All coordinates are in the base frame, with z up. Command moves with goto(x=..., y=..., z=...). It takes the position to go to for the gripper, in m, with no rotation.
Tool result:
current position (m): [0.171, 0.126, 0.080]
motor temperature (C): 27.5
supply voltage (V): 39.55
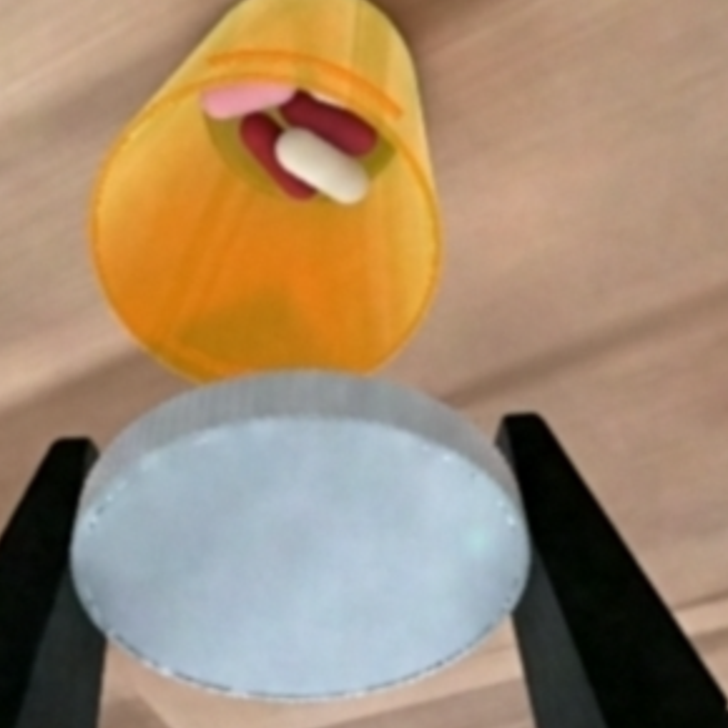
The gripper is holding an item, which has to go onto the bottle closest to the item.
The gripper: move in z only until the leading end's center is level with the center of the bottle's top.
goto(x=0.171, y=0.126, z=0.056)
